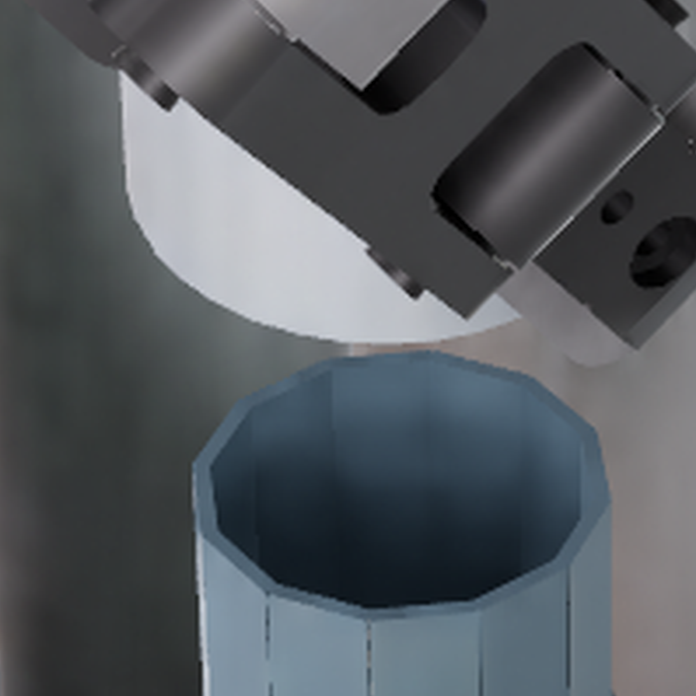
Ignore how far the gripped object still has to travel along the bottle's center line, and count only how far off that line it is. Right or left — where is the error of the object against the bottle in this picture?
Left
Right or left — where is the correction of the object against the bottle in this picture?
Right
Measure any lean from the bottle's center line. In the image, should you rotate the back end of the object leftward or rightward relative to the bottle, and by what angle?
Leftward, 4°
